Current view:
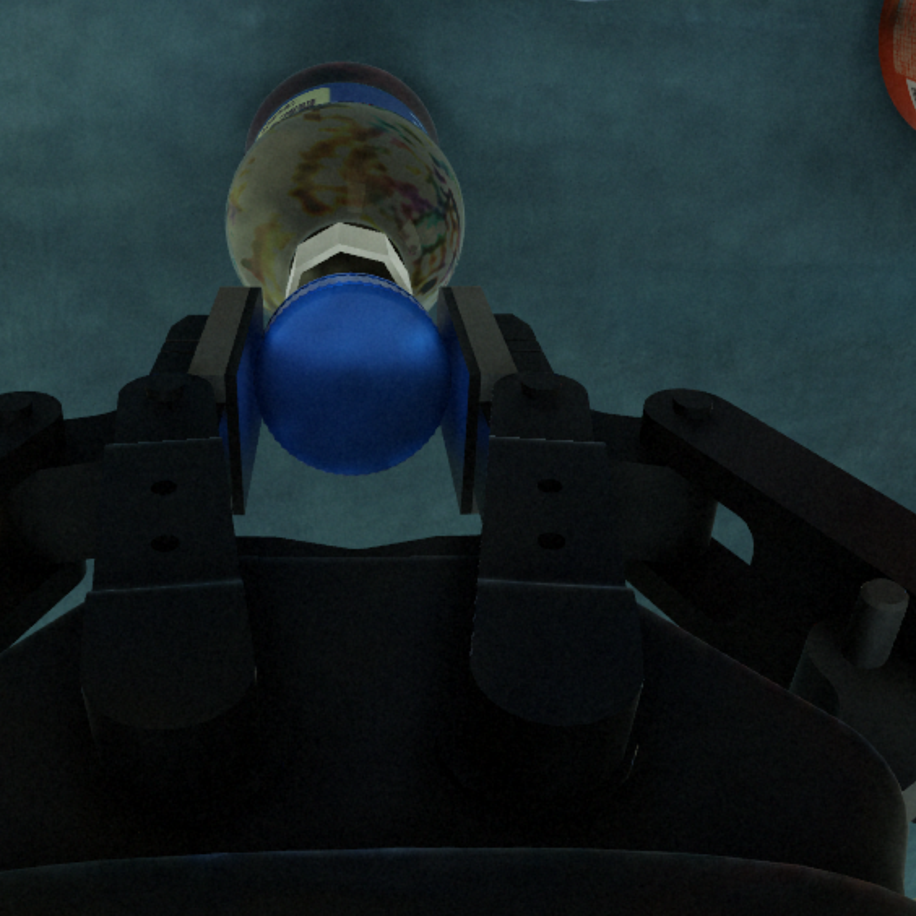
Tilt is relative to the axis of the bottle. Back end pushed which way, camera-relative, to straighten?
Away from the camera.
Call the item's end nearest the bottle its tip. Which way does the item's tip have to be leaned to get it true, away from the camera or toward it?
Toward
